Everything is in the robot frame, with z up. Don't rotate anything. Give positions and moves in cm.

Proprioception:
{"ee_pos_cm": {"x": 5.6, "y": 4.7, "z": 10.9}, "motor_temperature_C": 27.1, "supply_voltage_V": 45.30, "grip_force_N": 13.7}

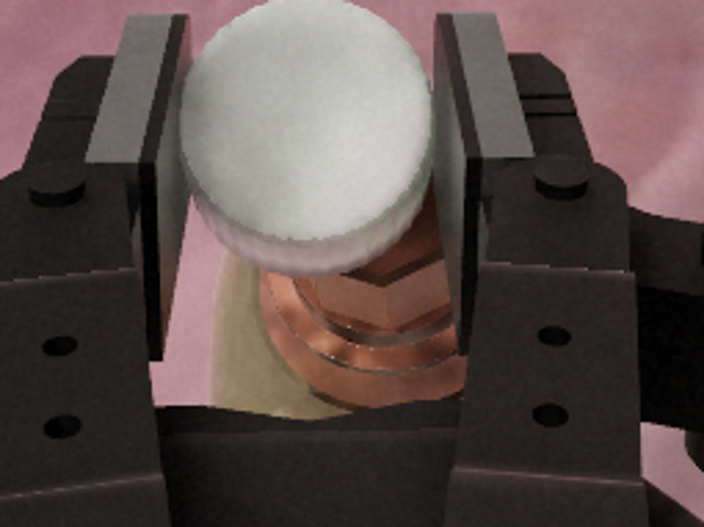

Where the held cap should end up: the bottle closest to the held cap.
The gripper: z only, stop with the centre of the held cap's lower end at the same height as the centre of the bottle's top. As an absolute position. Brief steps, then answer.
Now at {"x": 5.6, "y": 4.7, "z": 10.9}
Move by {"x": 0.0, "y": 0.0, "z": -1.1}
x: 5.6 + 0.0 = 5.6
y: 4.7 + 0.0 = 4.7
z: 10.9 - 1.1 = 9.8
Final answer: {"x": 5.6, "y": 4.7, "z": 9.8}
